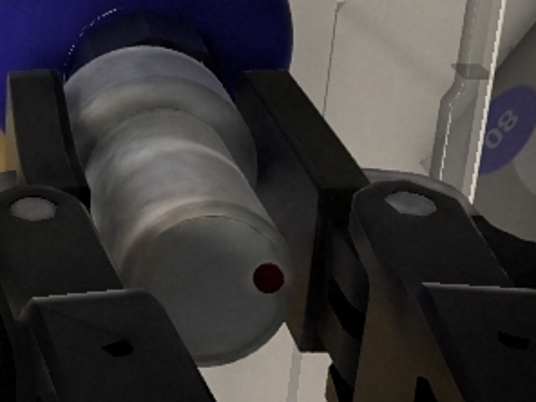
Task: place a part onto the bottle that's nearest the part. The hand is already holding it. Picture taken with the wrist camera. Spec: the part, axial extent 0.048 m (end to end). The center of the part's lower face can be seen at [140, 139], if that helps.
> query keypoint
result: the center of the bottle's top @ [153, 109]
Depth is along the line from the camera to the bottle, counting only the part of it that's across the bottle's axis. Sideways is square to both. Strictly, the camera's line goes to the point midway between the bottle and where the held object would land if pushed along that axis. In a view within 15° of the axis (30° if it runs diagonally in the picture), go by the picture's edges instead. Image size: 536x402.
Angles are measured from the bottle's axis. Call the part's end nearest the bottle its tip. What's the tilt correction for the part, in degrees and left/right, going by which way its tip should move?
4° right
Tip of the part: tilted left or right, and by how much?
Left by 4°
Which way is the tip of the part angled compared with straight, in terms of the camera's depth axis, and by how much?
Away from the camera, 6°
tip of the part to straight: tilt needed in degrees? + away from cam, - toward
-6°
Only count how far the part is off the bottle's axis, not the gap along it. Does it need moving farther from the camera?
No.
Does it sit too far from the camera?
Yes.
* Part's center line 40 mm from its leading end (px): [207, 256]
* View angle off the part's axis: 22 degrees
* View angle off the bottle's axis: 26 degrees
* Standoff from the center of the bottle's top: 2 mm
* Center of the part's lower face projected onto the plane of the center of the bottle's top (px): [137, 132]
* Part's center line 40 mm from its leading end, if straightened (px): [193, 295]
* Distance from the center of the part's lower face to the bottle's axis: 4 mm
